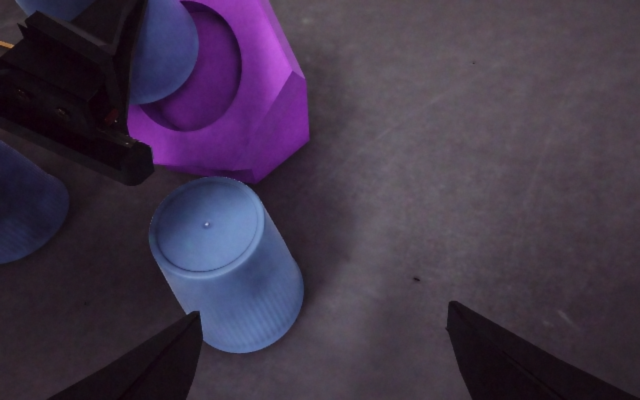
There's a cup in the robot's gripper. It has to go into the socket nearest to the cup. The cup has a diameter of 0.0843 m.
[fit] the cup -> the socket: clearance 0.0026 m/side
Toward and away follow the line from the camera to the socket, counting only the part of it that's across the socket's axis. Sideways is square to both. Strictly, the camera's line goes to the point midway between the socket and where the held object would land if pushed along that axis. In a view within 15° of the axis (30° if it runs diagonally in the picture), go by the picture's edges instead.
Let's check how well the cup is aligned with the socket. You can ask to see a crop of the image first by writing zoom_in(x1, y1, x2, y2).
zoom_in(0, 0, 290, 290)
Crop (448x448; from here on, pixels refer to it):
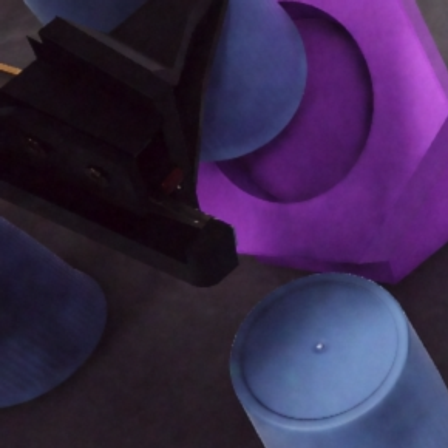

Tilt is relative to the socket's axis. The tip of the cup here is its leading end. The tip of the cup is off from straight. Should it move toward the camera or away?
toward

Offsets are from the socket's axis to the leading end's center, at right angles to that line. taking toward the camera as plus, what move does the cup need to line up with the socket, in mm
+27.0 mm

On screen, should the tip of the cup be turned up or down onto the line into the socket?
up

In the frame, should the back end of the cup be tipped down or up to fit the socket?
down

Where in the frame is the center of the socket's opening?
(282, 104)

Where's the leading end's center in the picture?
(208, 68)

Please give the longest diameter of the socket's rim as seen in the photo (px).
202 px

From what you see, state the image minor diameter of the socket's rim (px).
175 px

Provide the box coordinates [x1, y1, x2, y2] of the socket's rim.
[197, 0, 373, 203]

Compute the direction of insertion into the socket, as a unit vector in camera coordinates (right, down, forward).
[0.22, -0.12, 0.97]

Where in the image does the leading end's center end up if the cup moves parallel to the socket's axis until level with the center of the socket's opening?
(234, 78)

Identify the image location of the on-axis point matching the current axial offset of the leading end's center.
(258, 95)
